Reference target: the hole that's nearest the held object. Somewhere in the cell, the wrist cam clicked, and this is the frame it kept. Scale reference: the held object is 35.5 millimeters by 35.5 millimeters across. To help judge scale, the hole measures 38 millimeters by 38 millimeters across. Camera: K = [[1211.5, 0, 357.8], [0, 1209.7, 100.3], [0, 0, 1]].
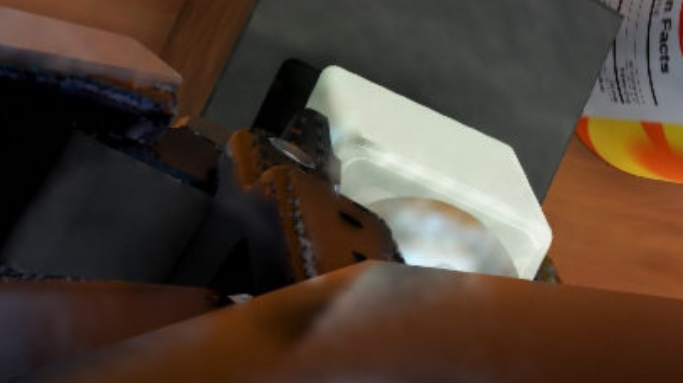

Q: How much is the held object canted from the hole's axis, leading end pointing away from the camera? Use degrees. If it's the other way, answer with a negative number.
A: +19
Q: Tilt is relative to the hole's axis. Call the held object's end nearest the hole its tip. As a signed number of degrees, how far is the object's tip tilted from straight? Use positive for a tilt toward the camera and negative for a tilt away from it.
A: -19°
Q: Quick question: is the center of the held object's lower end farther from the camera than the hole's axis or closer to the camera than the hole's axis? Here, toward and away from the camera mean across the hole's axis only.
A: Farther
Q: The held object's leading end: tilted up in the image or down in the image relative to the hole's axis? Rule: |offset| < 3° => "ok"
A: Up
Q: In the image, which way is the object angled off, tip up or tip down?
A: Tip up
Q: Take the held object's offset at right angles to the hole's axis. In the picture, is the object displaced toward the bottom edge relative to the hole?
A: No
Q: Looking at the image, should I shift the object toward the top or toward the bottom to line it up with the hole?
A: Shift it toward the bottom of the image.
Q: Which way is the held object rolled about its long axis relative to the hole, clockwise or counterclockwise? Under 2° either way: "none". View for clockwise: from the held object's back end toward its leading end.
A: Counterclockwise
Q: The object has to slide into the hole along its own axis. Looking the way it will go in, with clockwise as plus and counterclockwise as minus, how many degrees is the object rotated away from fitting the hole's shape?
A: -3°
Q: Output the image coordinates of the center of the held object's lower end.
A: [377, 200]
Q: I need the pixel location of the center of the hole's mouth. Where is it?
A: [331, 199]
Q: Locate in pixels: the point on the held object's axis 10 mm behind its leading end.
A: [381, 212]
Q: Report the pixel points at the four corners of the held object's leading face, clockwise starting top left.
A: [326, 60], [518, 149], [427, 336], [237, 251]
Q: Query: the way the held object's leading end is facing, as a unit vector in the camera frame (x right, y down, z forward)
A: [-0.04, -0.11, 0.99]
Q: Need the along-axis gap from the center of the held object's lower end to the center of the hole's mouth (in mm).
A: 10 mm
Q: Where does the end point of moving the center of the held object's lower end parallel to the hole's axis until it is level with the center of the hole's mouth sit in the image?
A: [355, 194]
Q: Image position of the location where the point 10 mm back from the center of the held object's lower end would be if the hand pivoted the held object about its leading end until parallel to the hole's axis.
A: [402, 207]
